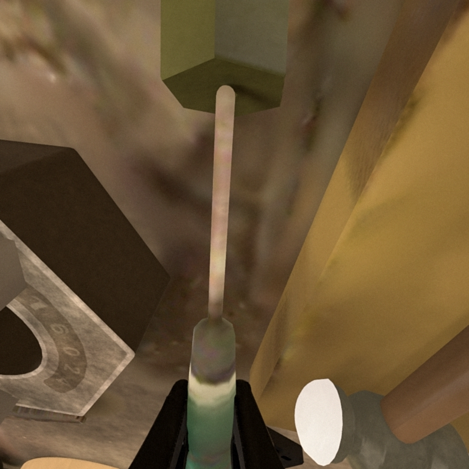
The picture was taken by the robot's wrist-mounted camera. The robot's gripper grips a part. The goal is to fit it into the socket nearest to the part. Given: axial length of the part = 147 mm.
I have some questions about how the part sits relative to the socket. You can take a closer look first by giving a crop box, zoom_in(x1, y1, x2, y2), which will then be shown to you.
zoom_in(100, 30, 300, 230)
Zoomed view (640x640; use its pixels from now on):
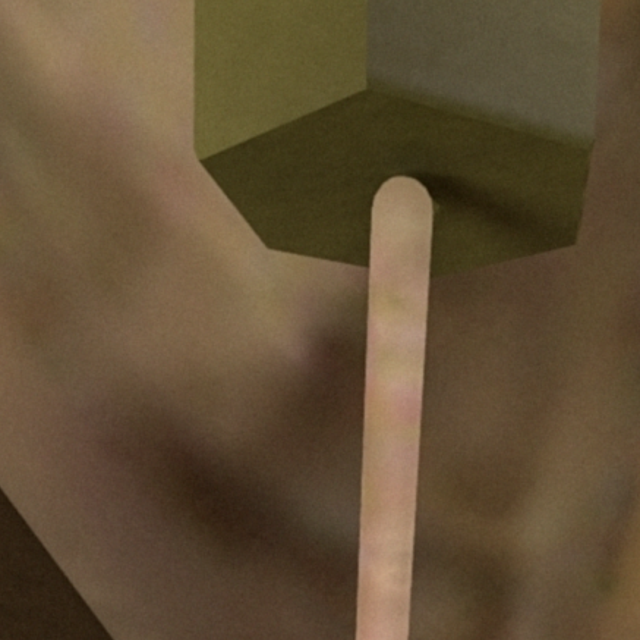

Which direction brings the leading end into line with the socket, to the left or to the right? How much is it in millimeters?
0 mm

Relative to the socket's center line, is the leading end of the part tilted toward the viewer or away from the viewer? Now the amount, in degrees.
14° toward

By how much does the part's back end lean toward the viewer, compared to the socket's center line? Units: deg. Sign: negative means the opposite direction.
-14

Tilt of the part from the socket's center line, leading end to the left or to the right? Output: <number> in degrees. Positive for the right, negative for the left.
+1

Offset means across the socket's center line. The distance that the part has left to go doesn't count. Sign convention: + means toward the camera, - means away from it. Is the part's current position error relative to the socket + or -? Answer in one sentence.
The error is +.
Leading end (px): (403, 176)
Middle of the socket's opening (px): (405, 207)
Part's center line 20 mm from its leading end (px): (388, 490)
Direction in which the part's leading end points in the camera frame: [0.07, -0.94, -0.33]
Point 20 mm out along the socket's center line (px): (397, 492)

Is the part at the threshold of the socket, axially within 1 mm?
Yes
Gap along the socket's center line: 1 mm
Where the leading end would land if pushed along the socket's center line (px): (404, 168)
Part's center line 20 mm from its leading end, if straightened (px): (395, 492)
